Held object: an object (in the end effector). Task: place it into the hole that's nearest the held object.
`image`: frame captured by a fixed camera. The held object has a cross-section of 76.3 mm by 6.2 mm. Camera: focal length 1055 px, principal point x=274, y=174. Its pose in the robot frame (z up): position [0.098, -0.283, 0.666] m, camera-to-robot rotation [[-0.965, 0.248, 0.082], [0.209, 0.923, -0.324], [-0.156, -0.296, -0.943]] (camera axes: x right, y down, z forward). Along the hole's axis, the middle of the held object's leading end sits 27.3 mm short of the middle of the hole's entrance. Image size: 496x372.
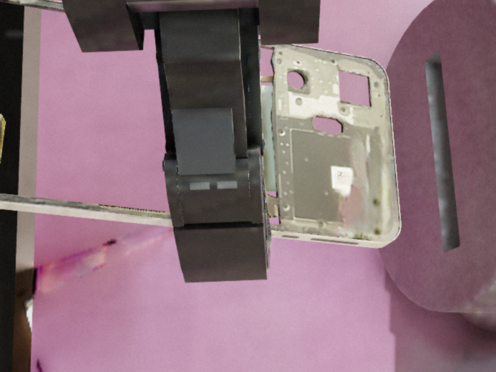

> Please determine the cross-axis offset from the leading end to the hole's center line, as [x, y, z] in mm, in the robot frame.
[2.5, -6.7, -5.7]

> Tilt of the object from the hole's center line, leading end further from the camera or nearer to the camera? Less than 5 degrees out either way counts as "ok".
ok

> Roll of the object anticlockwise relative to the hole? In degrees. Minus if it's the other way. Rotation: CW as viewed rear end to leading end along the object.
4

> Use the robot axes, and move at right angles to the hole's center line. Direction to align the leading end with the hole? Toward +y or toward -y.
-y

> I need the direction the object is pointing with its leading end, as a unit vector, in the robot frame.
[-0.82, 0.18, -0.54]

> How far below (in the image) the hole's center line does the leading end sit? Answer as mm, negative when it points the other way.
3.3

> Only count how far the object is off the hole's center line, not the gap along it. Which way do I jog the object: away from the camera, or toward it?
away

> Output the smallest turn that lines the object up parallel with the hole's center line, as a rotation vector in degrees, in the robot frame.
[-1, 1, 2]

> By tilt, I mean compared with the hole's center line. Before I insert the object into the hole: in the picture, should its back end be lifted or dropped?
Dropped

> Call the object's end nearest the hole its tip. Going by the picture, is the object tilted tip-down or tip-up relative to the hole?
tip-down
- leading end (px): x=391, y=152
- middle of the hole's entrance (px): x=441, y=149
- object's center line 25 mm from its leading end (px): x=332, y=144
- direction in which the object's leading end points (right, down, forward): [0.92, 0.12, 0.38]
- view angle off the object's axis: 62 degrees
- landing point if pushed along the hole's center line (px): x=452, y=159
